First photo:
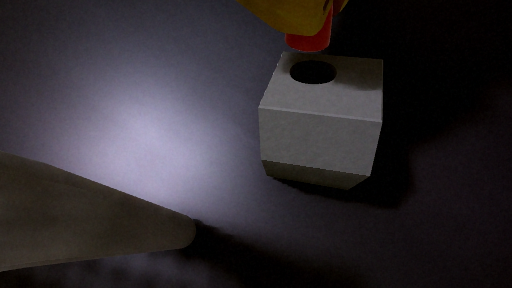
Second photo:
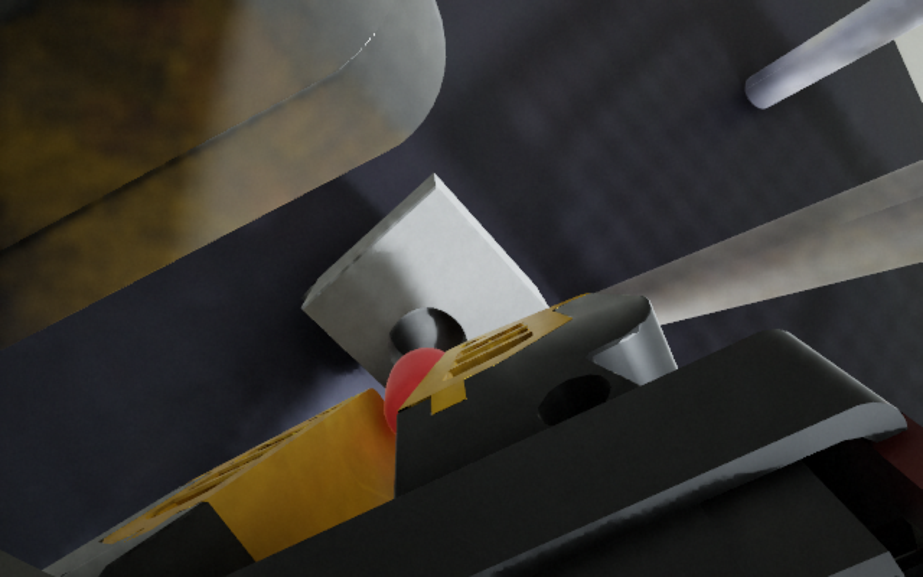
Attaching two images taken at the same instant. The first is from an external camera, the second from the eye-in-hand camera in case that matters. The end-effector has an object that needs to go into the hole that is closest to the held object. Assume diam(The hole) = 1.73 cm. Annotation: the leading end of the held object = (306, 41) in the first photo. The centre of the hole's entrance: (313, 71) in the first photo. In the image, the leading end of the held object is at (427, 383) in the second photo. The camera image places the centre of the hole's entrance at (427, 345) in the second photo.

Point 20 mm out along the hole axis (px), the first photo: (316, 18)
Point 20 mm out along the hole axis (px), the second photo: (428, 384)
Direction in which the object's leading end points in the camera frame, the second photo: [-0.01, -0.23, 0.97]
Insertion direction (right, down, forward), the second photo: [-0.06, -0.29, 0.96]
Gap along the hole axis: 10.1 mm
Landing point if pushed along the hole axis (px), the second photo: (427, 364)
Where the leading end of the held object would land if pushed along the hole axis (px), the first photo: (305, 66)
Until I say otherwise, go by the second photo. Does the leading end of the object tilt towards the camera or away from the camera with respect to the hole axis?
Away
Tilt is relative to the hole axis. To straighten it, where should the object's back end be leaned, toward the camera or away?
It should be leaned away from the camera.
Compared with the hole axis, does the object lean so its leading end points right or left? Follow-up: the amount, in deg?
3.0° right
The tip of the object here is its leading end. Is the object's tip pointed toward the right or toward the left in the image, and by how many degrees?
Toward the right, 3.0°
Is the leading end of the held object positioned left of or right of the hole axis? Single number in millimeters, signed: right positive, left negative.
-0.1
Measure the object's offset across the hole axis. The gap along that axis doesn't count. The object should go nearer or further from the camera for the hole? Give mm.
Nearer, 4.5 mm.
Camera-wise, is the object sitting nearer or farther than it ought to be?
farther
